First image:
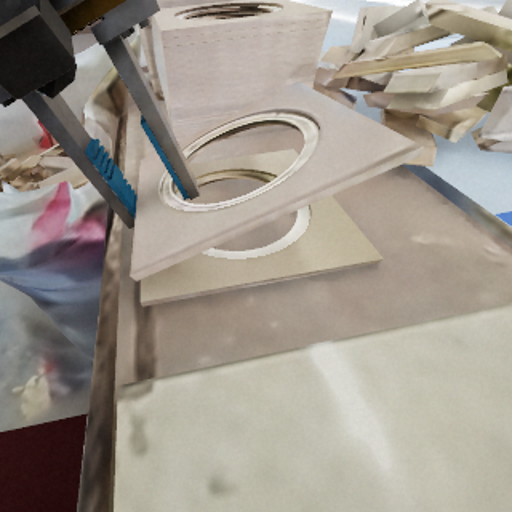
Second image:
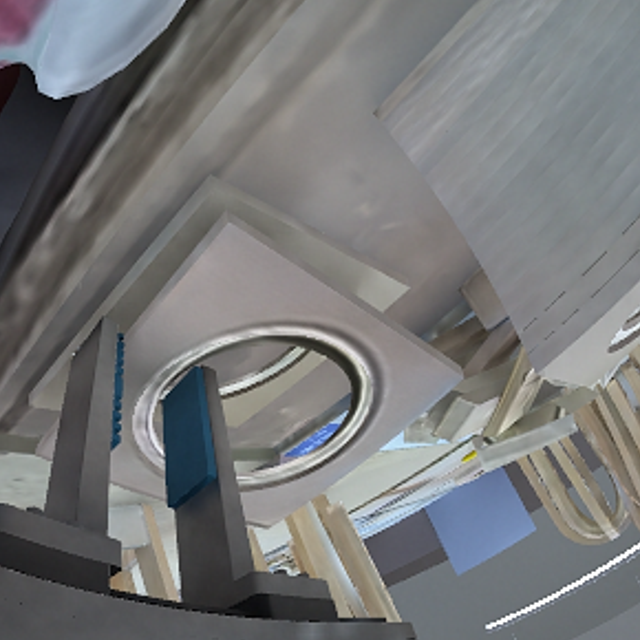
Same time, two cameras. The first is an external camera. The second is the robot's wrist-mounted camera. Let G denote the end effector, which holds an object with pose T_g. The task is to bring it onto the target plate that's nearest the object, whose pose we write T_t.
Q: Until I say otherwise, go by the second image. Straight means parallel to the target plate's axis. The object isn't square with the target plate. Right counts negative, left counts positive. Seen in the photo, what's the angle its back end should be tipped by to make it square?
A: -7°
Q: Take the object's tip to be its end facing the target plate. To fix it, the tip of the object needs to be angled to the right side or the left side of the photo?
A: It needs to be angled to the left side.
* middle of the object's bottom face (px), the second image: [254, 416]
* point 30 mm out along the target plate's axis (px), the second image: [255, 411]
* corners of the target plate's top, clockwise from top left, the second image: [215, 185], [411, 287], [237, 427], [27, 406]
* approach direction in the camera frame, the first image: [0.07, 0.72, 0.69]
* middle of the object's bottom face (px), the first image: [235, 162]
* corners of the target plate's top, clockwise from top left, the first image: [139, 171], [293, 148], [384, 259], [139, 303]
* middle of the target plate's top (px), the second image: [230, 349]
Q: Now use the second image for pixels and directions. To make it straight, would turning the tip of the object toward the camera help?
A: Yes
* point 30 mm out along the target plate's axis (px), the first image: [236, 164]
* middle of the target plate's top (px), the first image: [236, 205]
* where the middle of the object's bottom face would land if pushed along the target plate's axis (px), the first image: [235, 206]
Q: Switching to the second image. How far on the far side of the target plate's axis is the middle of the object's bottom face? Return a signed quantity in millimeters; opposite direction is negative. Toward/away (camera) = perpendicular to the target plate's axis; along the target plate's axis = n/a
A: 0
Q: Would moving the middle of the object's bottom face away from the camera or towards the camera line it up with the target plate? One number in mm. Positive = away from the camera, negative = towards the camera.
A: 0
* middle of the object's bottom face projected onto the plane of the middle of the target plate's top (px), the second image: [228, 350]
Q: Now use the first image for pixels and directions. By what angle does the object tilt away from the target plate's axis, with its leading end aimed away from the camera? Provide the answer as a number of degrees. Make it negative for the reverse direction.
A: -1
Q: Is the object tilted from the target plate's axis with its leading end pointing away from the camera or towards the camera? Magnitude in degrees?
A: 1° towards
